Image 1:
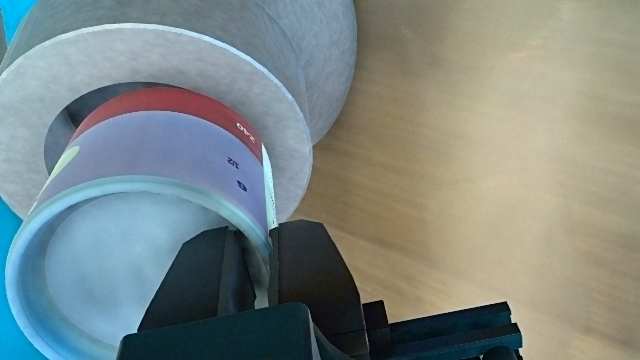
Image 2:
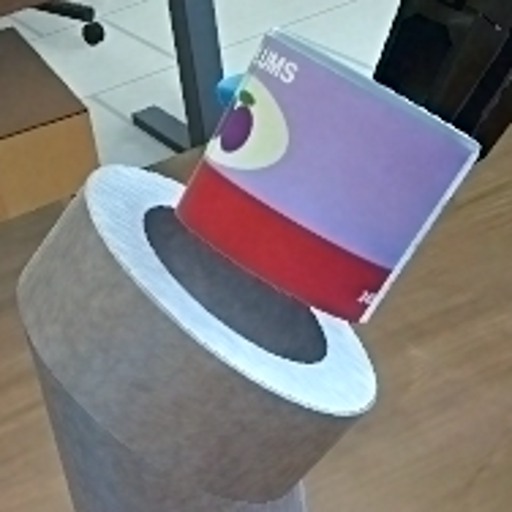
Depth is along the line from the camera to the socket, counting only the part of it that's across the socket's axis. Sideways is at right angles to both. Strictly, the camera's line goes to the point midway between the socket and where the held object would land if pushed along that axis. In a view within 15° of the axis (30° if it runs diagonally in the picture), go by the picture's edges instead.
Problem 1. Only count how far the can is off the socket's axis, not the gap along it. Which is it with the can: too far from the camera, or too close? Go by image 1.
Too close to the camera, 2.5 mm.
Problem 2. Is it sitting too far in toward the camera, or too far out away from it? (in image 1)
Too far in toward the camera
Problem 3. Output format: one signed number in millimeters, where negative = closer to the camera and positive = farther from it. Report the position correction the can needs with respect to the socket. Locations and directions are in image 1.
2.5
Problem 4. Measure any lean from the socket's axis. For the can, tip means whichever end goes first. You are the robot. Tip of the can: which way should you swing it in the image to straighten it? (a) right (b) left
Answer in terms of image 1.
b
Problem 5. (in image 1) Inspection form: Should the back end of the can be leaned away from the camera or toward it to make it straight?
The back end should be leaned 12.3° away from the camera.
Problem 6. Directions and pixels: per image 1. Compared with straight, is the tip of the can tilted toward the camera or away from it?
The tip is tilted 12.3° away from the camera.
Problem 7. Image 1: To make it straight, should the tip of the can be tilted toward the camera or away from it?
The tip should be tilted 12.3° toward the camera.
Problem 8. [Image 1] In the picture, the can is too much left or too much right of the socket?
Too much right
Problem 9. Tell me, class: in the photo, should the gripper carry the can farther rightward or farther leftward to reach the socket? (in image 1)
It should carry it farther leftward.
